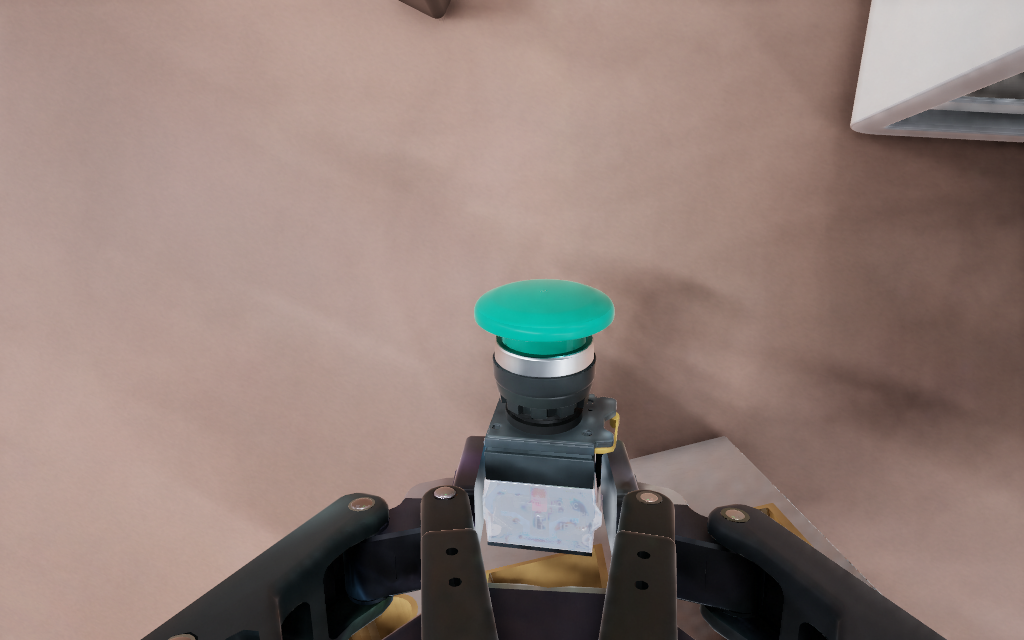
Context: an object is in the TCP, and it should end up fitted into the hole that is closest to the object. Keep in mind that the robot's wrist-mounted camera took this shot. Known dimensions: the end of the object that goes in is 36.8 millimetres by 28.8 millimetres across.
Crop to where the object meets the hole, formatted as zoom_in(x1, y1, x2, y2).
zoom_in(310, 80, 870, 640)
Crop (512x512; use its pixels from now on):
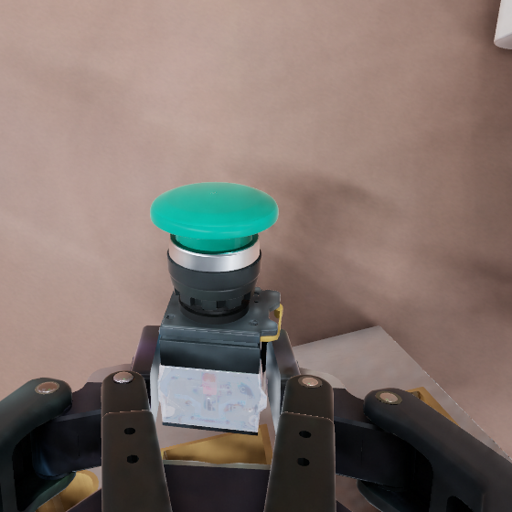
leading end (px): (214, 403)
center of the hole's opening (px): (211, 463)
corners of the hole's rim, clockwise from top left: (163, 450), (260, 427), (269, 478), (155, 504)
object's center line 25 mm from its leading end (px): (214, 345)
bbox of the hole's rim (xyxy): [155, 427, 269, 504]
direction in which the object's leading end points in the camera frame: [0.02, 0.93, 0.38]
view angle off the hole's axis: 58.4°
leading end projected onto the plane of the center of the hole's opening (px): (227, 448)

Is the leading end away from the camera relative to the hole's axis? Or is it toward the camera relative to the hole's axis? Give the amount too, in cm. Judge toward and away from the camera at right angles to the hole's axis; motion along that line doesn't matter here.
0.6 cm away

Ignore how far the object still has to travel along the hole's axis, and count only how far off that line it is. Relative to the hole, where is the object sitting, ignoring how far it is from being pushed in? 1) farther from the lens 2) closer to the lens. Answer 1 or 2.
1

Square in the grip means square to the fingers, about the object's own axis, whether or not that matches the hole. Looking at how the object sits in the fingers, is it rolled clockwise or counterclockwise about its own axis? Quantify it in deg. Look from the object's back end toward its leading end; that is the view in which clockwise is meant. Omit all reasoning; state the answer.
6.8° clockwise

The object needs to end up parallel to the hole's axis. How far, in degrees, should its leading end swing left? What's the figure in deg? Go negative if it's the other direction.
-12.4

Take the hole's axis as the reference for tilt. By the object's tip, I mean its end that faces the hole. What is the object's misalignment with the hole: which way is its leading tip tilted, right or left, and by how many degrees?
Left, 12.4 degrees

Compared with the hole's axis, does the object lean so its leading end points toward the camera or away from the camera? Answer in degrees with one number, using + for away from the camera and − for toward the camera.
+17.5

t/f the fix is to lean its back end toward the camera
false

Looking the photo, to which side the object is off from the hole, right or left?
Right

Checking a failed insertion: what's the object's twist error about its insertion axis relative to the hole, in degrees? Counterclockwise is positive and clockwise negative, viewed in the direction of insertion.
-8.7°
